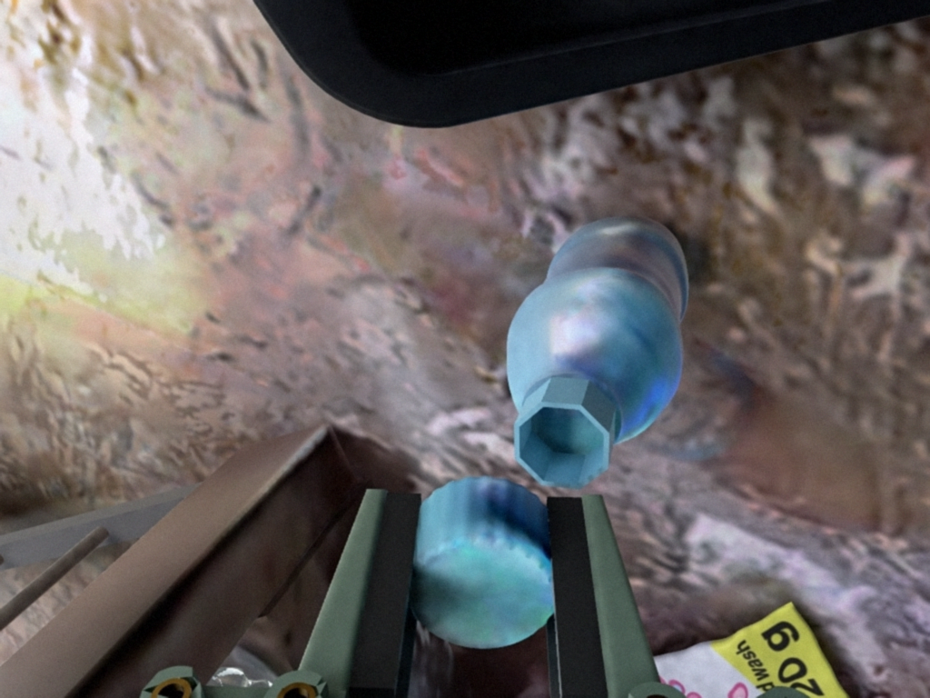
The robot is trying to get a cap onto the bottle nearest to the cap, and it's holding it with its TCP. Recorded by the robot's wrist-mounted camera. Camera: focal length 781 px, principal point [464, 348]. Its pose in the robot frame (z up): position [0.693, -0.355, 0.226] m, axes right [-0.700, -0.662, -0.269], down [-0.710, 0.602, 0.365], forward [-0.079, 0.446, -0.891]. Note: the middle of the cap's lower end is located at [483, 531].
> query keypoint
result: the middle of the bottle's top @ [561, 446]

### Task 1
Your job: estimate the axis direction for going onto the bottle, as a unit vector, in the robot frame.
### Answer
[0.00, 0.00, -1.00]
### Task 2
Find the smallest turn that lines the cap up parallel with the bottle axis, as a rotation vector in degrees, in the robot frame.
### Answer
[-4, 14, 0]
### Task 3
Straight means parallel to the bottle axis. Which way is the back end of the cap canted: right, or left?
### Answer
It's canted right.
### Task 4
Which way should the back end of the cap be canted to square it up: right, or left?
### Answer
It should be canted left.
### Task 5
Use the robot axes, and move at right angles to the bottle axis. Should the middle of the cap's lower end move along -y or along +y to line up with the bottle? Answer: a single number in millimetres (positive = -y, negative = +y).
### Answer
9.9
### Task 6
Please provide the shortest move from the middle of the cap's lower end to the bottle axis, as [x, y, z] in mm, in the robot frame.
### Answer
[-6.0, -9.9, 0.0]
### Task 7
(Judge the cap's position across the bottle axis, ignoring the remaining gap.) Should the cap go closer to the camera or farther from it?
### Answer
Closer
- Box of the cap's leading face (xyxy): [412, 474, 555, 584]
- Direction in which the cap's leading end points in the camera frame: [0.04, -0.48, 0.88]
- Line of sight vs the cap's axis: 42°
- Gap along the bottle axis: 37.4 mm
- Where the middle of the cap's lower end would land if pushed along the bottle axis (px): [518, 450]
